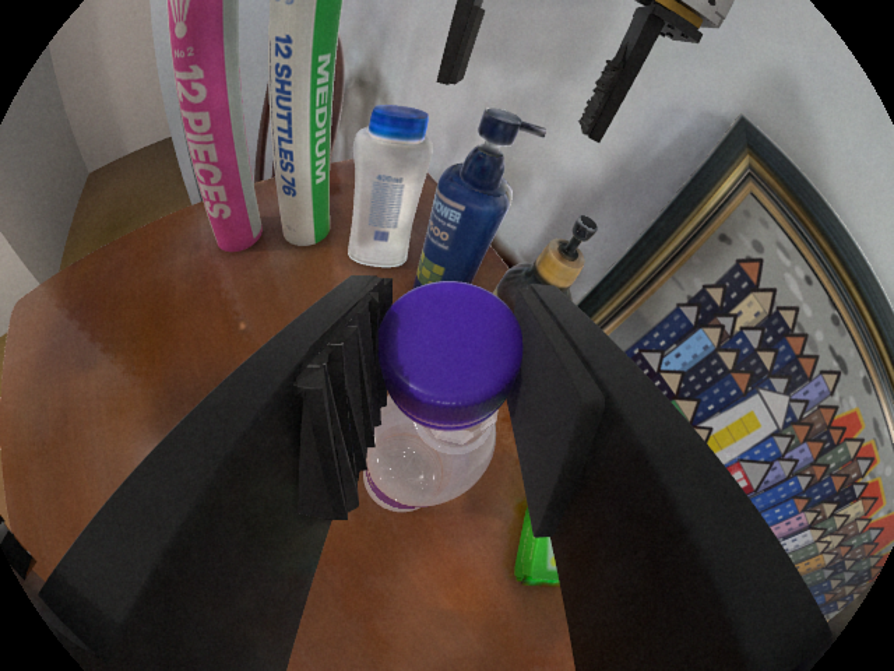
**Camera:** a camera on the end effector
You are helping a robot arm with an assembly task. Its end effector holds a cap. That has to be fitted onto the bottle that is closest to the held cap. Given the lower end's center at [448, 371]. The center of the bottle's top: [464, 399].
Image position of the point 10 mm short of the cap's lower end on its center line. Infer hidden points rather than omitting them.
[450, 350]
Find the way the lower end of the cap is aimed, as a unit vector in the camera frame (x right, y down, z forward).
[-0.03, 0.54, 0.84]
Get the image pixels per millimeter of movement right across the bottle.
3.0
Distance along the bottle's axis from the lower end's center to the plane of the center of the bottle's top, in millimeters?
27.4 mm
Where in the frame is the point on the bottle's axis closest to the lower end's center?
[494, 362]
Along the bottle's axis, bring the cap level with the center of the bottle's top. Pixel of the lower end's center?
[427, 407]
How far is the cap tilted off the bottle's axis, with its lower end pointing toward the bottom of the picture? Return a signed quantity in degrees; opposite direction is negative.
2
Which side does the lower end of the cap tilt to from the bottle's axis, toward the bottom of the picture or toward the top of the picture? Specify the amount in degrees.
2 degrees down
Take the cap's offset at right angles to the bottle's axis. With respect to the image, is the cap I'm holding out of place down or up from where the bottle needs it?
down
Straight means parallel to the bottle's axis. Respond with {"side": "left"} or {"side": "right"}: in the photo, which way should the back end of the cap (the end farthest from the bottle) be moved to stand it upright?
{"side": "right"}
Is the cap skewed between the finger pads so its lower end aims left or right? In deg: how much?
0 degrees
